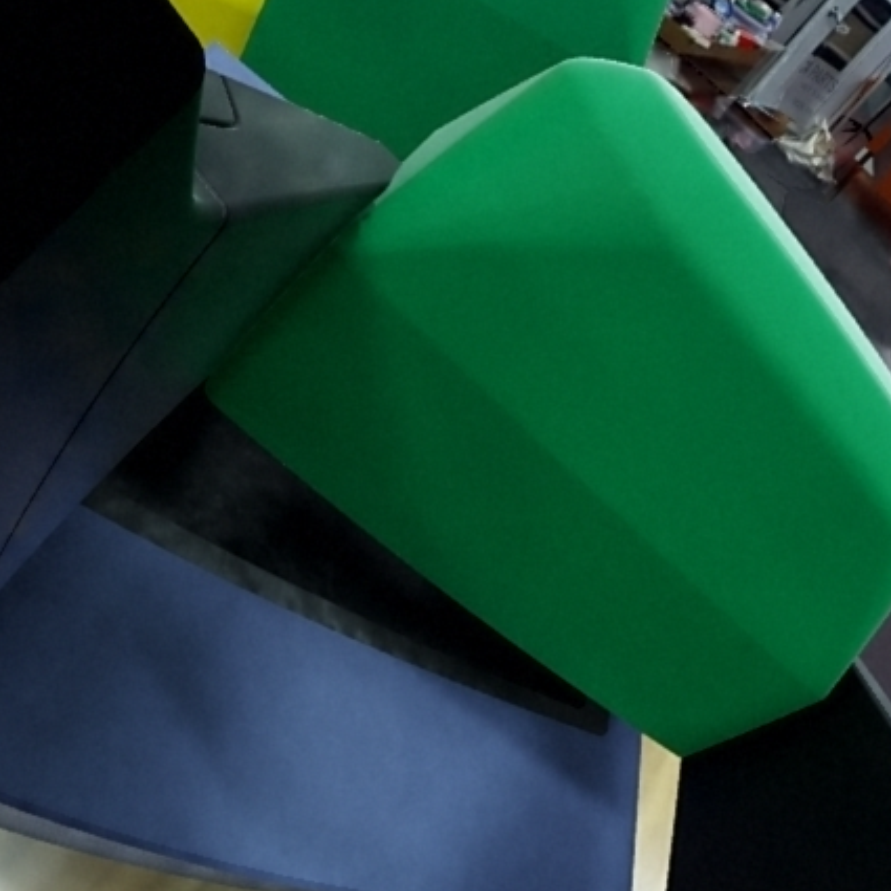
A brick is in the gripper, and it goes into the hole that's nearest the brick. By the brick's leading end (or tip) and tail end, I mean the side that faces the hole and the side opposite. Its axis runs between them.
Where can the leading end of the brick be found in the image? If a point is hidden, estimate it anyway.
(501,506)
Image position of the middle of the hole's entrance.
(415,492)
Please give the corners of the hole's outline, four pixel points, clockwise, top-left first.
(229,219), (603,494), (584,711), (100,482)
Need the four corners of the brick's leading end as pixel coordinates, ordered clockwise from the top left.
(327,237), (678,566), (683,762), (197,392)
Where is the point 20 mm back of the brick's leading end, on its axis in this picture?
(649,409)
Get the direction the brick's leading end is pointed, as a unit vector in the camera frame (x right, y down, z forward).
[-0.76, 0.50, 0.41]
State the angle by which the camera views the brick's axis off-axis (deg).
57 deg
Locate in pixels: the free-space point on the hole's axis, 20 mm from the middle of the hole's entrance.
(549,439)
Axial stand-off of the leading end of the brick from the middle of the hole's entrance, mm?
9.1 mm
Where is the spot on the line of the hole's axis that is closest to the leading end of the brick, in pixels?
(470,470)
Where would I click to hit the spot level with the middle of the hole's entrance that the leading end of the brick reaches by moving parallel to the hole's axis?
(445,525)
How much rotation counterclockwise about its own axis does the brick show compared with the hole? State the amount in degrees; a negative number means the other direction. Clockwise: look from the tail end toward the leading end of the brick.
-14
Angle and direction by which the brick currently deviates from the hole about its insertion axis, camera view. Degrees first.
14° clockwise
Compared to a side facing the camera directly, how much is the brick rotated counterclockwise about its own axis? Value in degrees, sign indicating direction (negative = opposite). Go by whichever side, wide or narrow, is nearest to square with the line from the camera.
28
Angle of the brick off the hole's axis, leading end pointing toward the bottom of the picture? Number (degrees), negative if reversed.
12
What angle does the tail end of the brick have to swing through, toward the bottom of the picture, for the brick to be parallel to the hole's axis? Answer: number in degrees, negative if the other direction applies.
12
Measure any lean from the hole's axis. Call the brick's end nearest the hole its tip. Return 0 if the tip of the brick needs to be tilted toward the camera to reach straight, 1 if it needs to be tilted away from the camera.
1
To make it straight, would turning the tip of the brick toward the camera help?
No
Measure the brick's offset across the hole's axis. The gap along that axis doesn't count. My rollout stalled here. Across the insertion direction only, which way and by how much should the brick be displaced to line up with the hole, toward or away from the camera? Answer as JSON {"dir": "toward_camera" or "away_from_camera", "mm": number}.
{"dir": "toward_camera", "mm": 2.6}
